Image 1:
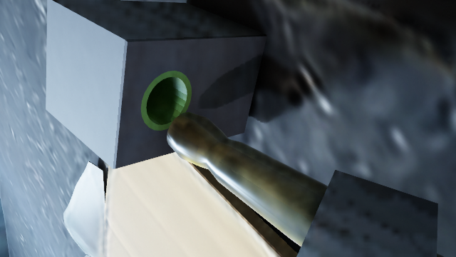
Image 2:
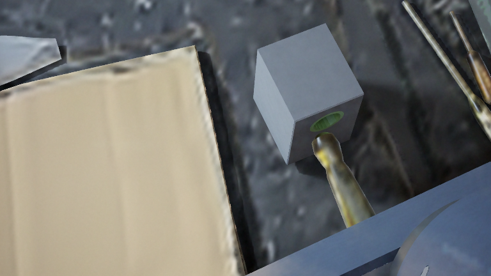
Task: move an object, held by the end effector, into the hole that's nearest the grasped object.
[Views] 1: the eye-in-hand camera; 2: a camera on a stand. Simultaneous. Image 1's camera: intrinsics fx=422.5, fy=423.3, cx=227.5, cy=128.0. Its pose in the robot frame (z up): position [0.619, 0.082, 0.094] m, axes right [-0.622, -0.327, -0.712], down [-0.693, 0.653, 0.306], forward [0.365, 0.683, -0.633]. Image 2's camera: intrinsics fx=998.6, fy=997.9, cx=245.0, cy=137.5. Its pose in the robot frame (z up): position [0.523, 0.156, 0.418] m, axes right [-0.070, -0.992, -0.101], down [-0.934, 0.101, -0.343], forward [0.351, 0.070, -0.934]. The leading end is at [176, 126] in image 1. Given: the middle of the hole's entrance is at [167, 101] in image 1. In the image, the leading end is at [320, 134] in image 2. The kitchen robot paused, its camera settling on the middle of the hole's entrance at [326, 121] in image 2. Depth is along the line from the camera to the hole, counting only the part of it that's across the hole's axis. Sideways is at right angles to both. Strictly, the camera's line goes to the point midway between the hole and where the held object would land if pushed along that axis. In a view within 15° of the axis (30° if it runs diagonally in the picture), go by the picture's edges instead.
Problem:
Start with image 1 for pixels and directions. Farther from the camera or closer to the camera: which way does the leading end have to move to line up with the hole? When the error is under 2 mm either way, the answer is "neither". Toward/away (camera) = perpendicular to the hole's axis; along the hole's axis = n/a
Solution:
Closer
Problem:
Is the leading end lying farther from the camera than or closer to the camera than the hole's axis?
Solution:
Farther
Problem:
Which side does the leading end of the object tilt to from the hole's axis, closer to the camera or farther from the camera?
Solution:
Closer
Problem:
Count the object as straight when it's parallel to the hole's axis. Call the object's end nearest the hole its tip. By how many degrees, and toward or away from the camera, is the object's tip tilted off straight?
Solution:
4 degrees, toward the camera.
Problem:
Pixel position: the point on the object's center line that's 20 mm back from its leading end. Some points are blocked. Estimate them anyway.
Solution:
[239, 168]
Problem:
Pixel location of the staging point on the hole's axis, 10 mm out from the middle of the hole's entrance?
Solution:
[195, 118]
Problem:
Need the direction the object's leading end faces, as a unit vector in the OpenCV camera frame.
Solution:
[-0.73, -0.44, 0.52]
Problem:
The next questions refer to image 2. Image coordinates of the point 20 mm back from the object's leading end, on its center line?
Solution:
[340, 178]
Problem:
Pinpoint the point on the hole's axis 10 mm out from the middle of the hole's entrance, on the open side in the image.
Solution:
[337, 142]
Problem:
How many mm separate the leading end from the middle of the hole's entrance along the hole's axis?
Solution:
4.1 mm
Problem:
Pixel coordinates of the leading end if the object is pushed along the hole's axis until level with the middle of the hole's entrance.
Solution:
[316, 126]
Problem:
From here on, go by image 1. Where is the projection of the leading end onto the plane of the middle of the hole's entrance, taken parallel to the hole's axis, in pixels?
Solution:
[165, 119]
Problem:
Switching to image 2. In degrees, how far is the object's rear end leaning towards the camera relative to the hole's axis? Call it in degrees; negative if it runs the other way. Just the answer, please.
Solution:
-3
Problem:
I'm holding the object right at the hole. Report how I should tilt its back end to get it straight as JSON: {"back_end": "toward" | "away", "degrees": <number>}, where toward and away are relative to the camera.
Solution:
{"back_end": "toward", "degrees": 3}
